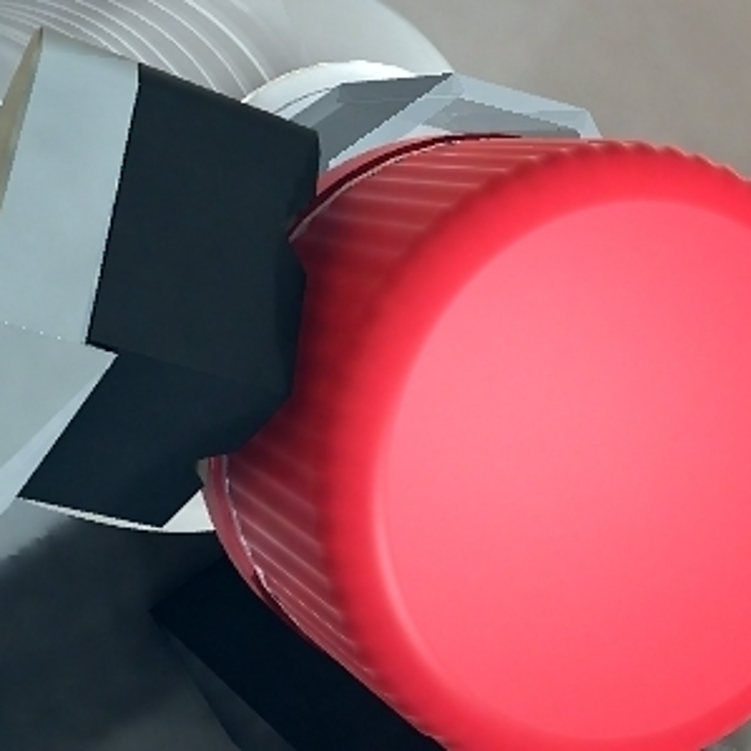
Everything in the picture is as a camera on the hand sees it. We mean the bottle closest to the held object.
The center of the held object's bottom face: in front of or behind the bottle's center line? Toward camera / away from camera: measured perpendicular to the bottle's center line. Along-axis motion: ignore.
In front
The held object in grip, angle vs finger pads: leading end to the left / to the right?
Left
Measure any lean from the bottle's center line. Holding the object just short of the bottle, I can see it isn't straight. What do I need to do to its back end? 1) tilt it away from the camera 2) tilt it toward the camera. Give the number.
1
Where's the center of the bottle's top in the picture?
(486, 279)
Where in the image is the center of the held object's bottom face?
(451, 402)
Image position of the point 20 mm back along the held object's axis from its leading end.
(623, 465)
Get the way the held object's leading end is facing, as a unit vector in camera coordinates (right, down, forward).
[-0.39, -0.07, 0.92]
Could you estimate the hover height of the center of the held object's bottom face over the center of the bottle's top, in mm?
5.4 mm
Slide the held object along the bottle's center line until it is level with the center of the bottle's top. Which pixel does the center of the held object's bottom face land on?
(410, 389)
